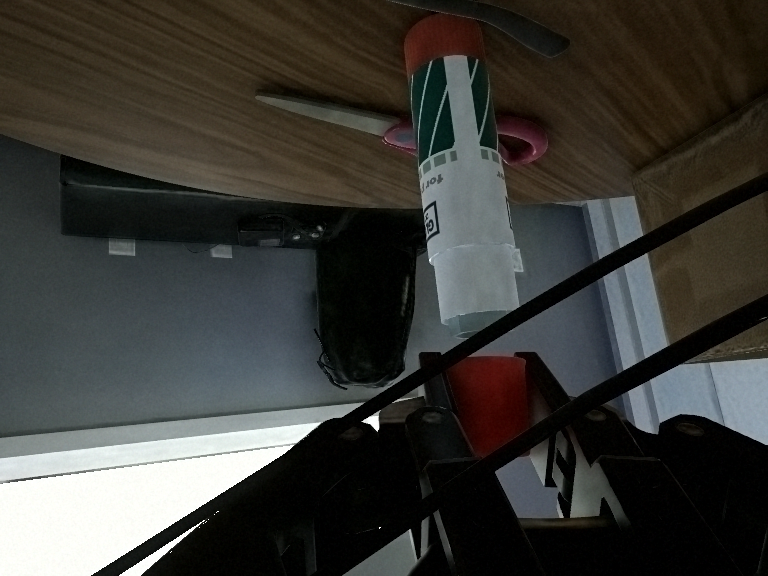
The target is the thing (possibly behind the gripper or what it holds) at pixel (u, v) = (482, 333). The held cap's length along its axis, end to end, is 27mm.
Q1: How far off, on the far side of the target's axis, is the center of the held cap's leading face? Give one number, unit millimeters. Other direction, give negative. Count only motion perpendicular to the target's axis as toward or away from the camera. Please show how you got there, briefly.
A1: Leading end at (479, 362), target at (482, 333)
Gap along the axis ≈ 8.2 mm
Pushed straight on, it lands at (476, 334)
Its miss has a component of 0.2 px further from the camera
Scale that way ≈ 0.46 px/mm
Offset = 0.2 / 0.46 = 0.4 mm
Final answer: 0.4
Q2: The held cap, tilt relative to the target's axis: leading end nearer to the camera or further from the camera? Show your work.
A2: If it were straight, the held cap would be seen about 85° from end-on
It's seen about 83° from end-on
Its rear end leans 85 - 83 = 2° nearer to the camera, so its leading end points further from the camera
Final answer: further
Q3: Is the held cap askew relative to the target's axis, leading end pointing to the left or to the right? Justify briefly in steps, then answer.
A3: Leading end at (479, 362)
20 mm back along its center line: (484, 432)
If it were straight, that would be at (489, 432)
The difference has a component of 5.1 px to the left
At about 3.55 px/mm, that's 5.1 / 3.55 = 1.4 mm
Its rear end leans asin(1.4 / 20) = 4° that way, so its leading end points to the right
Final answer: right
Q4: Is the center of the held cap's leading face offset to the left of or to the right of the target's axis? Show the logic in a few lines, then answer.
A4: Leading end at (479, 362), target at (482, 333)
Gap along the axis ≈ 8.2 mm
Pushed straight on, it lands at (476, 334)
Its miss has a component of 6.3 px to the left
Scale that way ≈ 3.41 px/mm
Offset = 6.3 / 3.41 = 1.8 mm
Final answer: left
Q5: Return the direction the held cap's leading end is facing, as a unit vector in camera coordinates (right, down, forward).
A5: [-0.01, -0.97, 0.26]
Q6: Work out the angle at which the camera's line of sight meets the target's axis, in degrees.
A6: 82°
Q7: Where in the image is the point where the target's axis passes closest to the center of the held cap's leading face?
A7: (486, 361)
